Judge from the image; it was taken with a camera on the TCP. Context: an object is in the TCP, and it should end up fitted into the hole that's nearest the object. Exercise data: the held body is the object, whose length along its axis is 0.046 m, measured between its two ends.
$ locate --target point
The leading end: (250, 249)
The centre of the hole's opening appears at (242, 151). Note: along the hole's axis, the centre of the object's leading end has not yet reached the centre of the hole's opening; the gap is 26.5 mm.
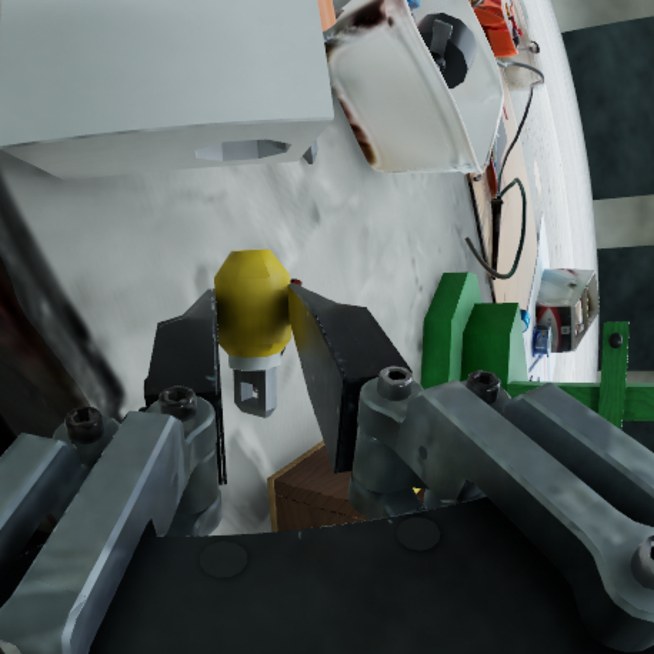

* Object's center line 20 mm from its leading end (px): (252, 323)
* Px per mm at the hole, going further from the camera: 0.7
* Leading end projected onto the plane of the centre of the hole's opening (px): (242, 152)
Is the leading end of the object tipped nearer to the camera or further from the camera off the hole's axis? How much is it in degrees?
1° nearer
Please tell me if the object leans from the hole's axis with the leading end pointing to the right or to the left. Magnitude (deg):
2° right
